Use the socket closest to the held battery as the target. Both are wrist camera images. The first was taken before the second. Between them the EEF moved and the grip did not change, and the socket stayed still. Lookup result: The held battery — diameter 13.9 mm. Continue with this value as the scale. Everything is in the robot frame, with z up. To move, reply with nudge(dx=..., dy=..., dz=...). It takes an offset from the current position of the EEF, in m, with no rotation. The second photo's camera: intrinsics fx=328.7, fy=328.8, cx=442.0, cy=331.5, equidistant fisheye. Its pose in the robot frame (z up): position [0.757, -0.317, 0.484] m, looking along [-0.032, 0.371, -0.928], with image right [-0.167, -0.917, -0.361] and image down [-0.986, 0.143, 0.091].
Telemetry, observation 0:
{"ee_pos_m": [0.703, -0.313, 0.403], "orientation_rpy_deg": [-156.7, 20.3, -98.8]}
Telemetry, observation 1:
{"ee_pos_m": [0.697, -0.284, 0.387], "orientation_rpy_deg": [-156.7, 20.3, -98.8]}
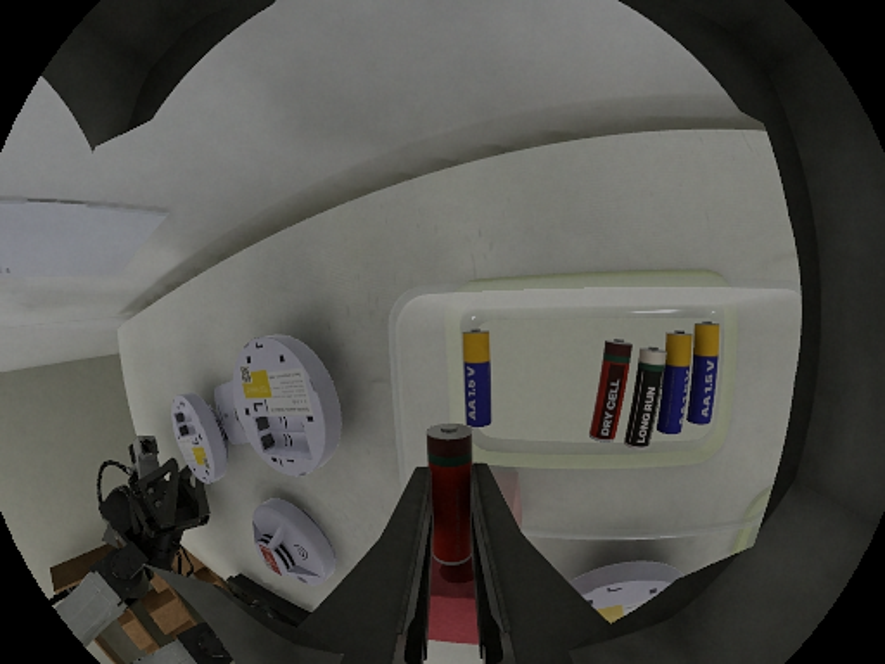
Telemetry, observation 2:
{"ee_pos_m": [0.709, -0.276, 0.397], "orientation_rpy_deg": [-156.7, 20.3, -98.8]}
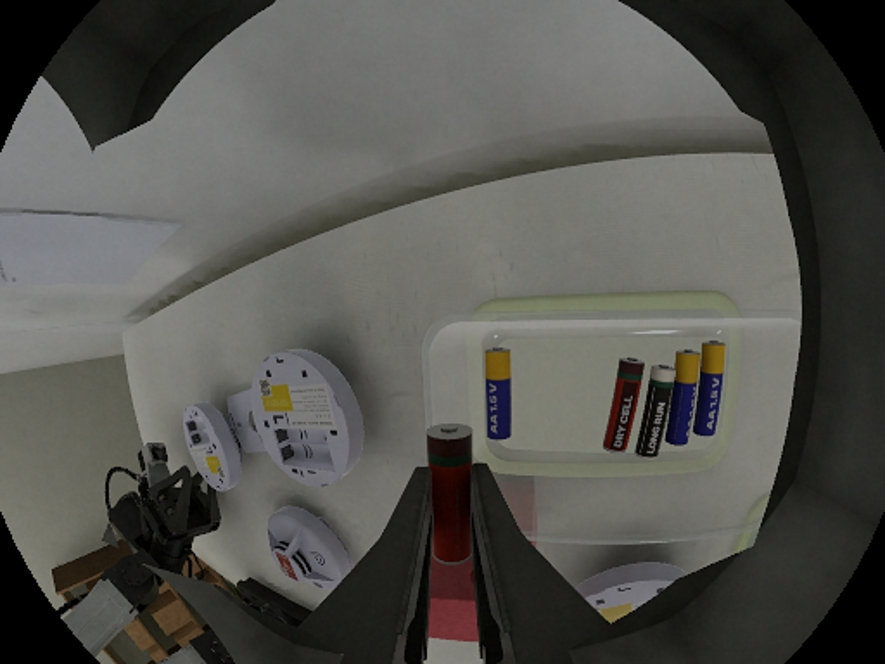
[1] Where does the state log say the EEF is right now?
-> [0.709, -0.276, 0.397]
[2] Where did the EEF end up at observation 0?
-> [0.703, -0.313, 0.403]
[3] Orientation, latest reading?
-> [-156.7, 20.3, -98.8]
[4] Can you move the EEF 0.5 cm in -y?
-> nudge(dx=0.000, dy=-0.005, dz=0.000)
